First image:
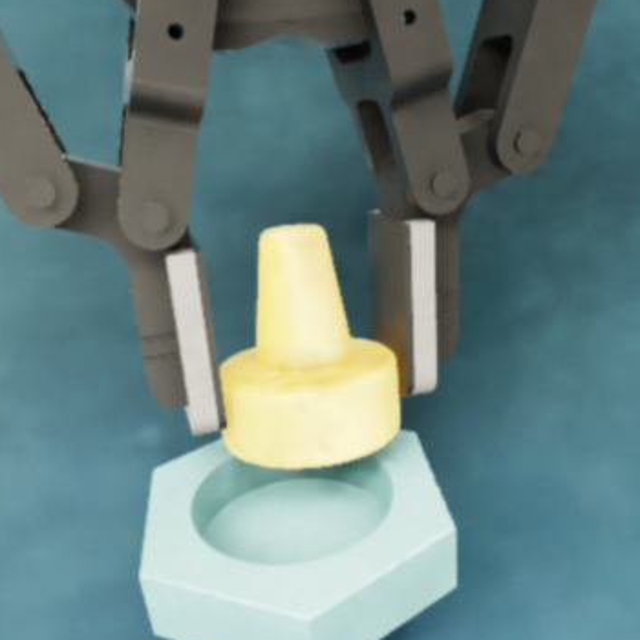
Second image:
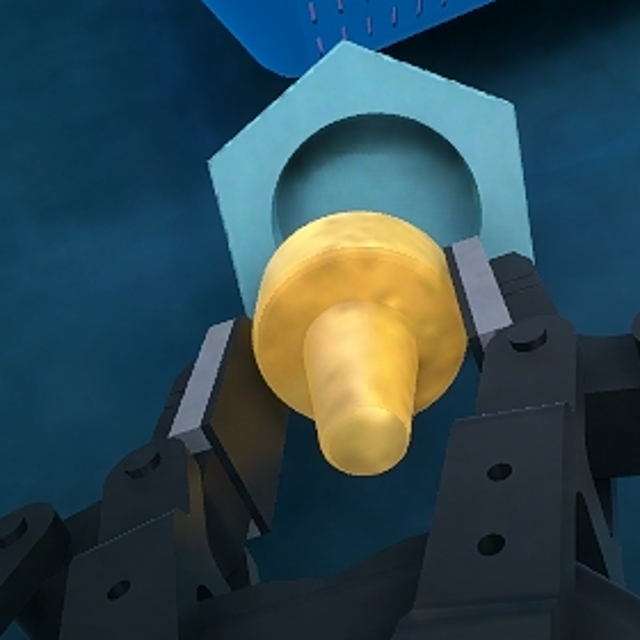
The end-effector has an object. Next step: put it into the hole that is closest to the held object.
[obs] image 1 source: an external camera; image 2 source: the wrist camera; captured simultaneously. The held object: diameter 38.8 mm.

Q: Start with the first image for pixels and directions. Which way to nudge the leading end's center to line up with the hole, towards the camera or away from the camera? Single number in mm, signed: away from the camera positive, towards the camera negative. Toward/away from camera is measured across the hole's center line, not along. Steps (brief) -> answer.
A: The first image: leading end at [312, 433], hole at [292, 494]
The second image: leading end at [359, 299], hole at [377, 220]
Let g be the gap along the axis, d the offset away from the first image's camera, and s the offset to the right in the first image
s ≈ 5.9 mm
In the first image it looks 12.5 mm out along the axis: 0.8 g + 0.6 d - 0.01 s = 12.5
In the second image it looks 15.1 mm out along the axis: 0.22 g + 0.97 d + 0.05 s = 15.1
Solving: g = 5.1 mm, d = 14.1 mm
=> -14.1

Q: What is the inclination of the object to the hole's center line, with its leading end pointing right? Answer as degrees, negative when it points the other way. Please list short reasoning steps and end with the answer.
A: Leading end at [312, 433]
30 mm back along its center line: [299, 300]
If it were straight, that would be at [298, 308]
The difference has a component of 2.0 px right
At about 4.87 px/mm, that's 2.0 / 4.87 = 0.4 mm
Its back end leans asin(0.4 / 30) = 1° that way, so its leading end points left
=> -1

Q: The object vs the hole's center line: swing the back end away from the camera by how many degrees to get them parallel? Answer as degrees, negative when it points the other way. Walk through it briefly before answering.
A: If it were straight, the object would be seen about 58° from end-on
It's seen about 68° from end-on
Its back end leans 68 - 58 = 10° away from the camera, so its leading end points towards the camera
=> -10
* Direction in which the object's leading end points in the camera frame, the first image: [0.09, 0.95, 0.30]
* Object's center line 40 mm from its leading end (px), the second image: [364, 424]
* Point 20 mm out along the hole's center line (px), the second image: [379, 245]
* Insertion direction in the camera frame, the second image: [-0.05, -0.31, 0.95]
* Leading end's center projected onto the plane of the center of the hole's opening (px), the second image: [359, 291]
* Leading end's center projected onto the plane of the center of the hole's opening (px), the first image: [314, 453]

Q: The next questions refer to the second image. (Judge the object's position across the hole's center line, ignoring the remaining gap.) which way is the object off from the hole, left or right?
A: left

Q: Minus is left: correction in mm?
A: 4.3 mm
